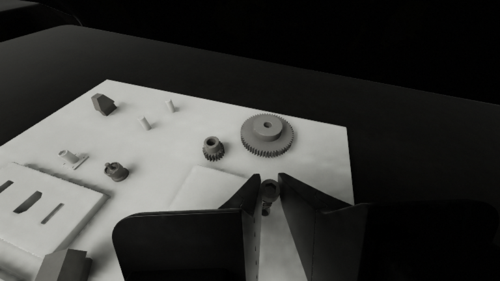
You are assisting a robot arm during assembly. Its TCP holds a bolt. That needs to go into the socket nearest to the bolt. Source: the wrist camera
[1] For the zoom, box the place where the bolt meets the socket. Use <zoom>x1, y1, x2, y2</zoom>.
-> <zoom>210, 140, 310, 240</zoom>
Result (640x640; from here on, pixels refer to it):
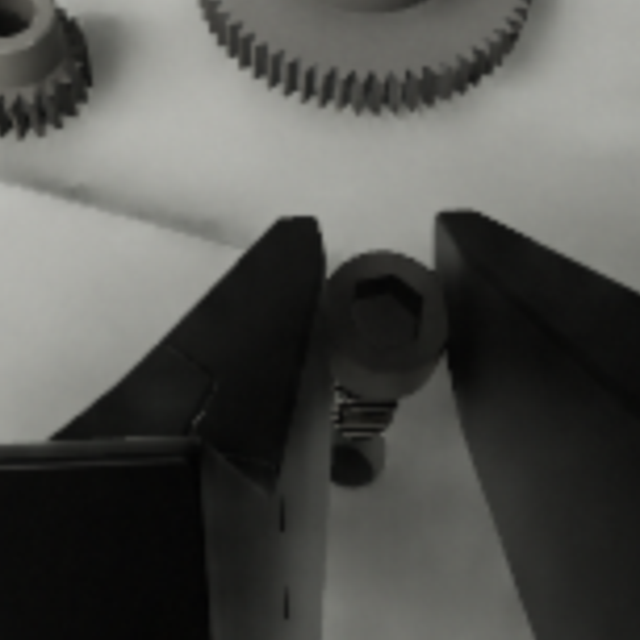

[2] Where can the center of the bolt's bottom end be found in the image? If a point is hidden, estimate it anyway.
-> [359, 404]

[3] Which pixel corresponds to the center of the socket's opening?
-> [350, 448]

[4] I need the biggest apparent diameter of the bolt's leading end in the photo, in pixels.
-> 72 px

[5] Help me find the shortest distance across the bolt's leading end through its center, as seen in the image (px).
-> 67 px

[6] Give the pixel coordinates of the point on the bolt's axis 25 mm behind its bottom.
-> [383, 322]

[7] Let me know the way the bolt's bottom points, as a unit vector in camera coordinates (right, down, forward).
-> [-0.01, 0.63, 0.78]

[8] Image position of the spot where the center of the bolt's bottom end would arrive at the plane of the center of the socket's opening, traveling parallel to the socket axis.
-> [351, 436]

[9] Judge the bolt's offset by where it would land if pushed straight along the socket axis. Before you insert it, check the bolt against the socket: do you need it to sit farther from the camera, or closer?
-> Closer

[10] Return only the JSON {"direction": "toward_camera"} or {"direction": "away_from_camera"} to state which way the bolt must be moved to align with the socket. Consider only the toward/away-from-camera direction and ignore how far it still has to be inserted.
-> {"direction": "toward_camera"}

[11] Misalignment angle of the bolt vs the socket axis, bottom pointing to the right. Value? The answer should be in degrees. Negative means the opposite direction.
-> 0

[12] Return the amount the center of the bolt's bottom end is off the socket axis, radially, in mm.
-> 1.6 mm

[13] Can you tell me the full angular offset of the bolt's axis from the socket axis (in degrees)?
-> 1°
